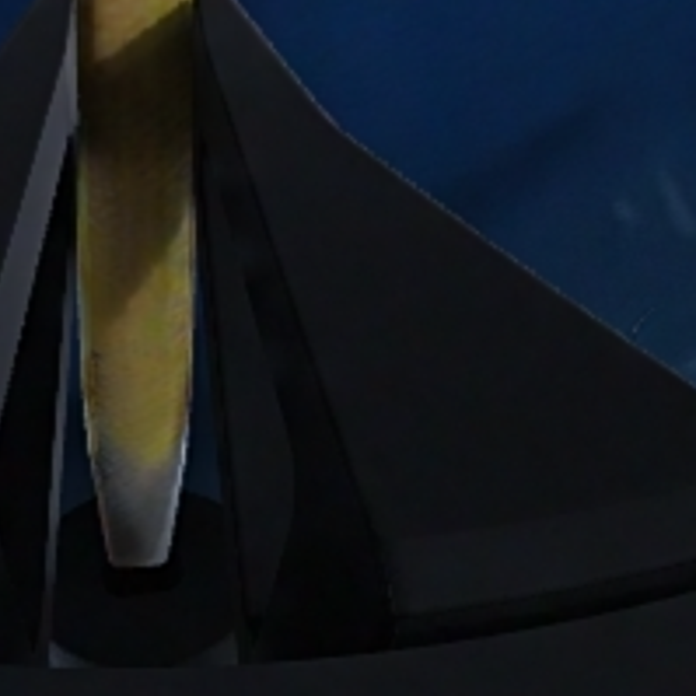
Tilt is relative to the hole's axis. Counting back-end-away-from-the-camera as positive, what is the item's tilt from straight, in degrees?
4.9 degrees
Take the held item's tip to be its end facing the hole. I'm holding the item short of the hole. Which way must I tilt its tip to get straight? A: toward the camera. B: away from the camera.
B
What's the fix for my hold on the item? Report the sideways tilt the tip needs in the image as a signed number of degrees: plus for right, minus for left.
8.3°
